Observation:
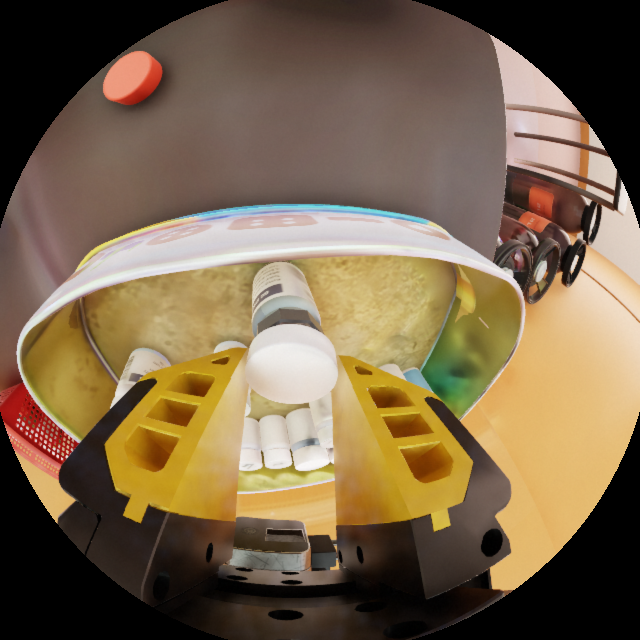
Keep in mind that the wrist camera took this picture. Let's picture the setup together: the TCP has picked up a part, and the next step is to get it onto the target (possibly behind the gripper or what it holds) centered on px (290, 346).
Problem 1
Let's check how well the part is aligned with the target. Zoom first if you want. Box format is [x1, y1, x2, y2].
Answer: [210, 300, 350, 440]
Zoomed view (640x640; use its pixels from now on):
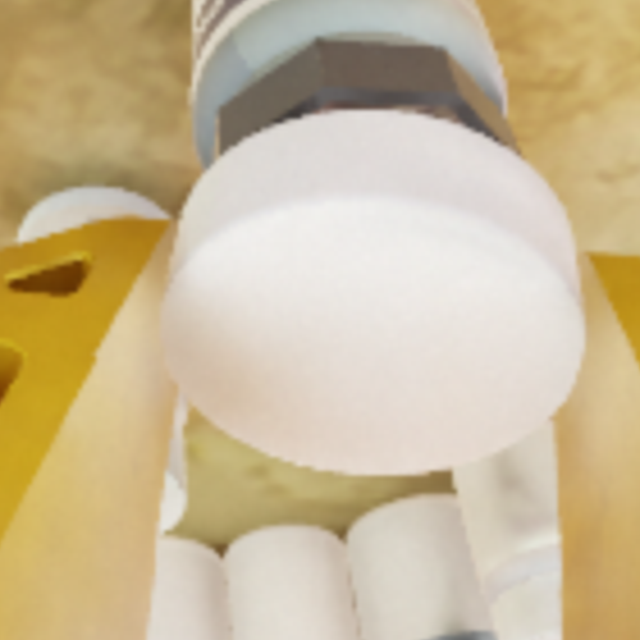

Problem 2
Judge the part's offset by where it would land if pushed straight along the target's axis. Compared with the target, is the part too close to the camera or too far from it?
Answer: Too far

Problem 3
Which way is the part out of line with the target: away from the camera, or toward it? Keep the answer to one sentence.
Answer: It is out of line away from the camera.

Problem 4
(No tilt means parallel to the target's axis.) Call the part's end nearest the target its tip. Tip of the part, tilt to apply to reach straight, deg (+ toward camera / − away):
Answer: 2°

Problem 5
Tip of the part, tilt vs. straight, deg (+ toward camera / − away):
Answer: -2°

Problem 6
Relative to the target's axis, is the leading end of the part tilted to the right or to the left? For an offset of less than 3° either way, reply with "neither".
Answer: Right
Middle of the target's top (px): (367,213)
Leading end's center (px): (375,263)
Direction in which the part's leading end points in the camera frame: [-0.06, -0.59, 0.80]
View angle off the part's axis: 46°
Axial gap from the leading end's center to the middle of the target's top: 4 mm
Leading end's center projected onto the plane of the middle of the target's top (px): (368,231)
